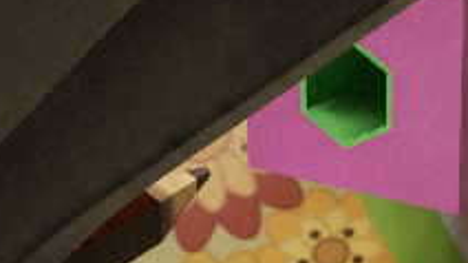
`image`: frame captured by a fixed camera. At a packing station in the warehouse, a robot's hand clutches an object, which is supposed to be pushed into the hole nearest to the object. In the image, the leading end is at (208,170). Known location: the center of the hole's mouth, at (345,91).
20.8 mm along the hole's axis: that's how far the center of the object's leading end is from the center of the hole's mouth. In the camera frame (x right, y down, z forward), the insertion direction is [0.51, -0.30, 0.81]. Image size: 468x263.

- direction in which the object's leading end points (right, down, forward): [0.34, -0.33, 0.88]
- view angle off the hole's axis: 38 degrees
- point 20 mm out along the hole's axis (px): (227,137)
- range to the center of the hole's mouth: 16.0 cm
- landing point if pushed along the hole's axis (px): (331,120)
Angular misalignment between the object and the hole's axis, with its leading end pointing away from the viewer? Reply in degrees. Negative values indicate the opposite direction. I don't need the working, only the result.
10
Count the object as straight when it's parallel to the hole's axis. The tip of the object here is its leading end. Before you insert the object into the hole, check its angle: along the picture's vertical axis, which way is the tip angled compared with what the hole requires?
Up
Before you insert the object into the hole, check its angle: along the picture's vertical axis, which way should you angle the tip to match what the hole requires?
Down
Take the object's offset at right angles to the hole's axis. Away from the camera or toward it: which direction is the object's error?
Away from the camera.
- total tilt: 11 degrees
